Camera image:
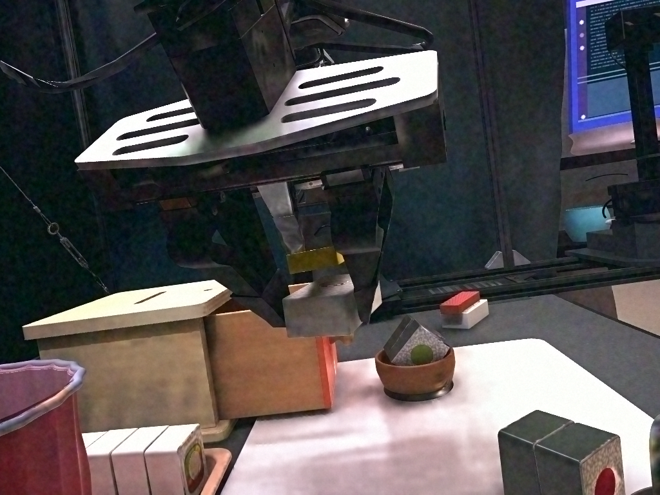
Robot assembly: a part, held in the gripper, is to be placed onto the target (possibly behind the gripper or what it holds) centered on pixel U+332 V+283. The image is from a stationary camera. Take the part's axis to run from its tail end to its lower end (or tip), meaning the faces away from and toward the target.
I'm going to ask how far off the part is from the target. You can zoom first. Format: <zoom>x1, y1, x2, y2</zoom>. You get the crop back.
<zoom>210, 170, 390, 350</zoom>
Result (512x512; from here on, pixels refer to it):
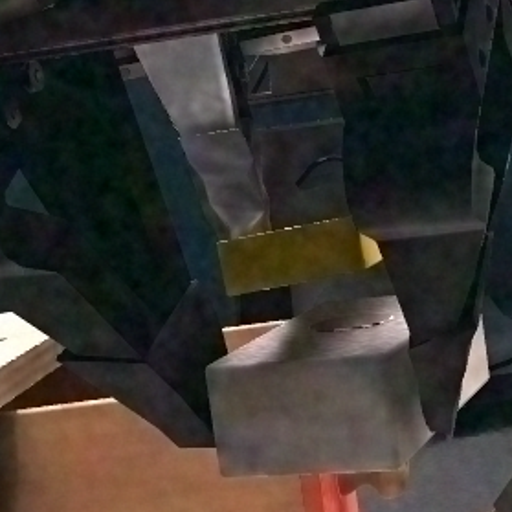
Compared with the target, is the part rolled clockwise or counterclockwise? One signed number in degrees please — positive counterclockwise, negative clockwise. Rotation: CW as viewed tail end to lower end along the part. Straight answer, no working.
13
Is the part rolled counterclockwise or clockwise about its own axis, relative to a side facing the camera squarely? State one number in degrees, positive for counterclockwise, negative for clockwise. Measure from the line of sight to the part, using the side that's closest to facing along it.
-8
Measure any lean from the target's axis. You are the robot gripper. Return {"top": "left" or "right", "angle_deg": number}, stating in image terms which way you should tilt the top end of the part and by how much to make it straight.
{"top": "right", "angle_deg": 3}
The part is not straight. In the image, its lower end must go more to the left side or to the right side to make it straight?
left
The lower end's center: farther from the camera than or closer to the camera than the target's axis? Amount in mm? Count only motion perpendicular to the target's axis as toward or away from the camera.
Unclear from this view: somewhere between 7.0 mm closer and 4.0 mm farther. A closer look or another angle would help.
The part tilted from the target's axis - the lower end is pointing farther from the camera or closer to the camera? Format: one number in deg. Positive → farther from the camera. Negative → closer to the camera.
-5
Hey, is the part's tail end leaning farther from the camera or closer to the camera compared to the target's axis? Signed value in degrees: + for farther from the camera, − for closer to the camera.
5
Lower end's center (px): [323, 273]
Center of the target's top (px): [348, 321]
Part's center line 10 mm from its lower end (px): [313, 224]
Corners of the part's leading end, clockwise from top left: [226, 299], [291, 273], [397, 252], [366, 272]
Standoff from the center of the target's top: 10.3 mm
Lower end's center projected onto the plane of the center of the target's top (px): [330, 323]
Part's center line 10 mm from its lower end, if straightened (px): [316, 224]
